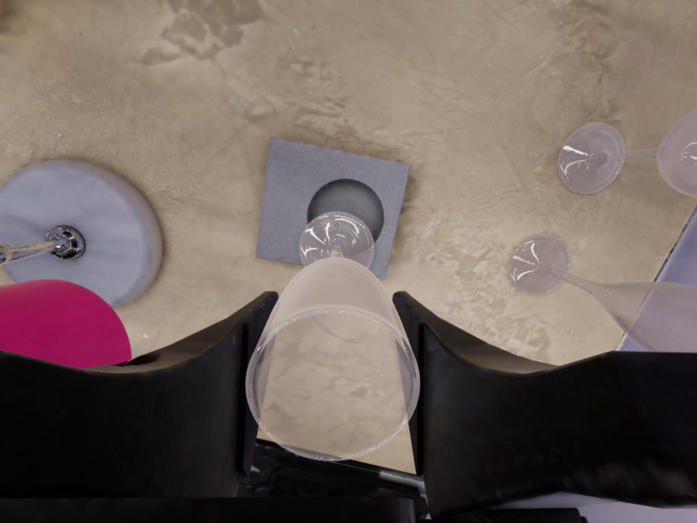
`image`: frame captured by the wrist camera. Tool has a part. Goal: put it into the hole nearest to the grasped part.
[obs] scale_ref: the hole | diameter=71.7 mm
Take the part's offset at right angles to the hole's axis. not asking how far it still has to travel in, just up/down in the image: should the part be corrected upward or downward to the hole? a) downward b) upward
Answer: b
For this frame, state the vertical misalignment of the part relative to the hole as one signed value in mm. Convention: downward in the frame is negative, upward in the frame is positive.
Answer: -27.8 mm
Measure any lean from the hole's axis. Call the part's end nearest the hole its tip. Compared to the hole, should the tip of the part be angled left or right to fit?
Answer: Left.
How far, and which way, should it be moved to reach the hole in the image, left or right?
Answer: 8.2 mm right
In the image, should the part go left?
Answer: No
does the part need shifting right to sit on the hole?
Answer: yes
